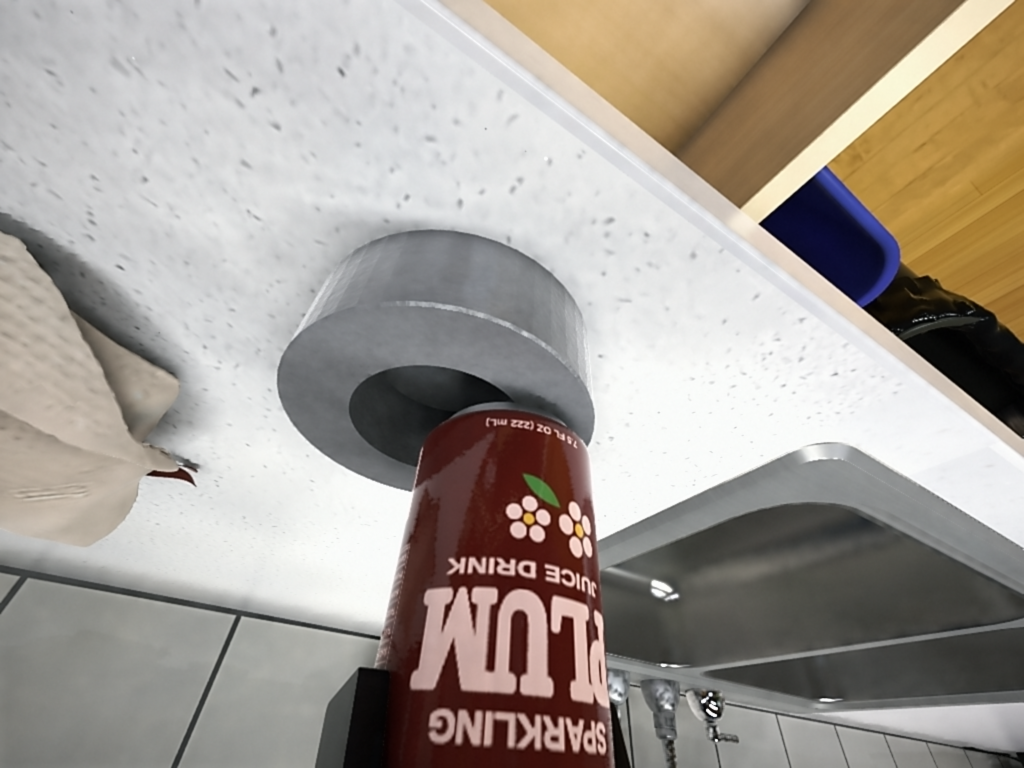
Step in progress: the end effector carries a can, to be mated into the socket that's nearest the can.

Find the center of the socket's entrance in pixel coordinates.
(438, 426)
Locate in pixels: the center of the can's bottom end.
(507, 440)
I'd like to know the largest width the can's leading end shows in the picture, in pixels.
134 px
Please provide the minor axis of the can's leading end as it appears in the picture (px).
73 px
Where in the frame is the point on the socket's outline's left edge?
(349, 414)
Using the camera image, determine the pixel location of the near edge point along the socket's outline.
(441, 366)
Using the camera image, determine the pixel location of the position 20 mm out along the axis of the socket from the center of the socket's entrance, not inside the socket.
(428, 477)
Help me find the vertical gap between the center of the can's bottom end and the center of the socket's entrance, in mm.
1.6 mm
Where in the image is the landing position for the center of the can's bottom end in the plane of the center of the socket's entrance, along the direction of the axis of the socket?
(507, 437)
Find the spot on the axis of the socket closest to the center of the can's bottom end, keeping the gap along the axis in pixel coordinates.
(437, 430)
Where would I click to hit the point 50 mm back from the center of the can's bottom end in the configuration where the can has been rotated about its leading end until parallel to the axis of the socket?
(495, 590)
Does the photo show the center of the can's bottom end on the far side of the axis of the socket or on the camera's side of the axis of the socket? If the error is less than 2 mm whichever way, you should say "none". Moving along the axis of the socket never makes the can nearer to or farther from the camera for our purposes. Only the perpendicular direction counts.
none
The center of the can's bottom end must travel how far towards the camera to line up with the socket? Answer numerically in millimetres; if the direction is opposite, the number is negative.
0.8
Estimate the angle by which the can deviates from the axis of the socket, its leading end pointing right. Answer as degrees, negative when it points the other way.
-1
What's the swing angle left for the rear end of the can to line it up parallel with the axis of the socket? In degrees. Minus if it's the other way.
1
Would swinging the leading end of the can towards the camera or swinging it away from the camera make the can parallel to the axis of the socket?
away
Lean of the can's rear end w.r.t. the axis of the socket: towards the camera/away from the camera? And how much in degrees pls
away, 2°
